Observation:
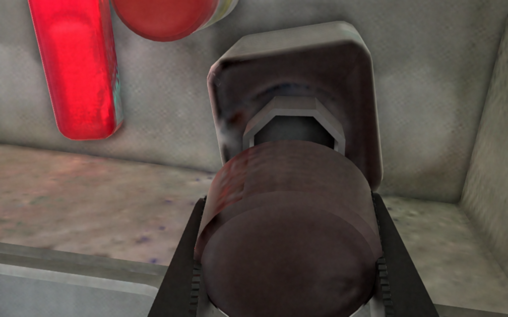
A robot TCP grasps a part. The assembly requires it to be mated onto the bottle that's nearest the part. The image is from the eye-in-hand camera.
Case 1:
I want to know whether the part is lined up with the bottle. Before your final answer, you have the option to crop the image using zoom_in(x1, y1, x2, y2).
zoom_in(120, 7, 430, 317)
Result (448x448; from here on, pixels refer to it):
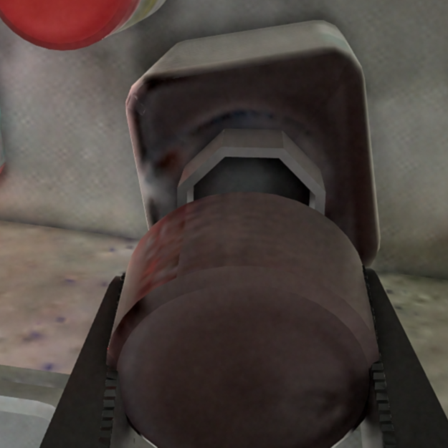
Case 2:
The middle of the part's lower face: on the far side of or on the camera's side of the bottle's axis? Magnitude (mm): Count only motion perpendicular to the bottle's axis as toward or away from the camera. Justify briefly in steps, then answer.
Leading end at (244, 292), bottle at (249, 218)
Gap along the axis ≈ 25.2 mm
Pushed straight on, it lands at (248, 220)
Its miss has a component of 2.4 px away from the camera
Scale that way ≈ 6.59 px/mm
Offset = 2.4 / 6.59 = 0.4 mm
Final answer: Far side, 0.4 mm
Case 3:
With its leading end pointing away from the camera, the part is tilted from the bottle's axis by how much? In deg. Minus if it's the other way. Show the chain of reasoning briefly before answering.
Leading end at (244, 292)
10 mm back along its center line: (244, 351)
If it were straight, that would be at (242, 332)
The difference has a component of 20.1 px away from the camera
At about 8.68 px/mm, that's 20.1 / 8.68 = 2.3 mm
Its back end leans asin(2.3 / 10) = 13° that way, so its leading end points towards the camera
Final answer: -13
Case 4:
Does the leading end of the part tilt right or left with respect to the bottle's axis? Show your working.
Leading end at (244, 292)
10 mm back along its center line: (244, 351)
If it were straight, that would be at (242, 332)
The difference has a component of 3.7 px right
At about 9.72 px/mm, that's 3.7 / 9.72 = 0.4 mm
Its back end leans asin(0.4 / 10) = 2° that way, so its leading end points left
Final answer: Left
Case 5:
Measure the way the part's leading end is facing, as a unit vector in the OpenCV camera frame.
[0.05, -0.53, 0.84]
